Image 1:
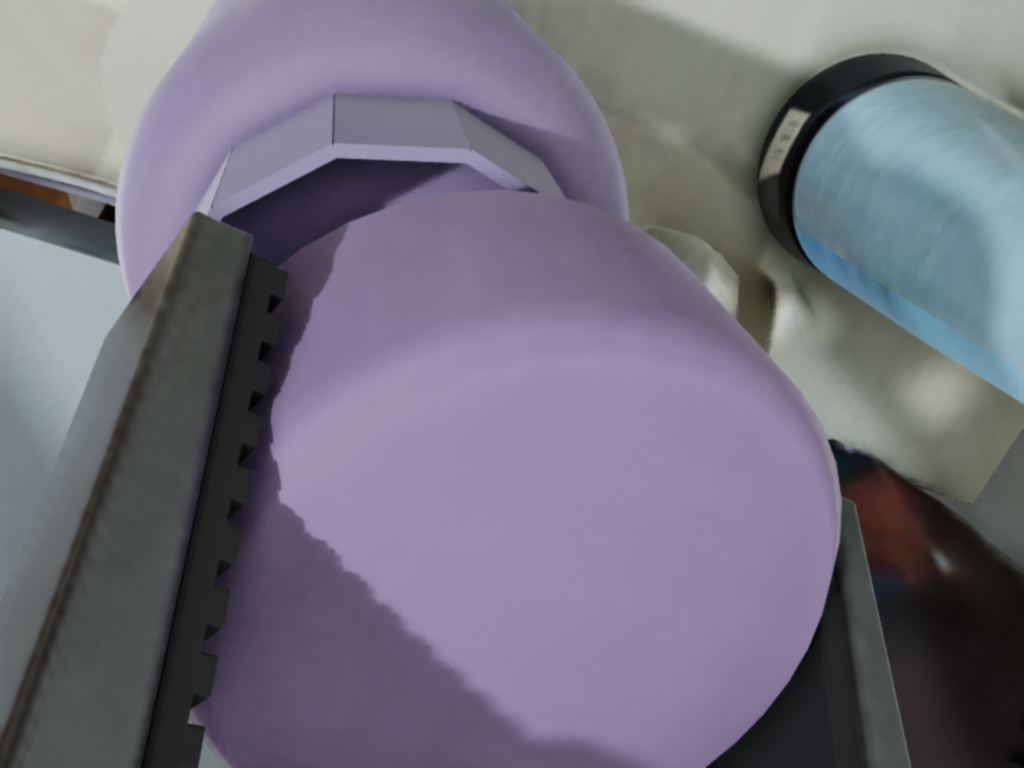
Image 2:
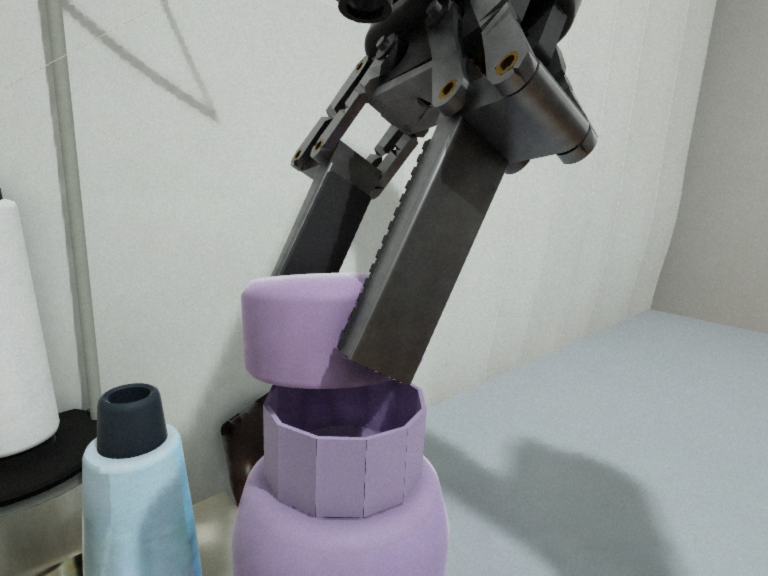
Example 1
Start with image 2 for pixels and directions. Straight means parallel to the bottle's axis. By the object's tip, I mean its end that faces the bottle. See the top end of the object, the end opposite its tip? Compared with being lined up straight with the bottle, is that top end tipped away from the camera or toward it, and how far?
Away from the camera, 7 degrees.
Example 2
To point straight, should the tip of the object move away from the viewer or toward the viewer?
away
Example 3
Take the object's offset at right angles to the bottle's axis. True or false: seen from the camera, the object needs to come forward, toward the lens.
True
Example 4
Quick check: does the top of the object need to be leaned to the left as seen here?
No.
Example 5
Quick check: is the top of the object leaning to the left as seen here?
Yes.
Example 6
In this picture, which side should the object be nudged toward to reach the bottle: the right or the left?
It should be nudged toward the right.
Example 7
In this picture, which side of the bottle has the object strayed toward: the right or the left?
It has strayed toward the left.
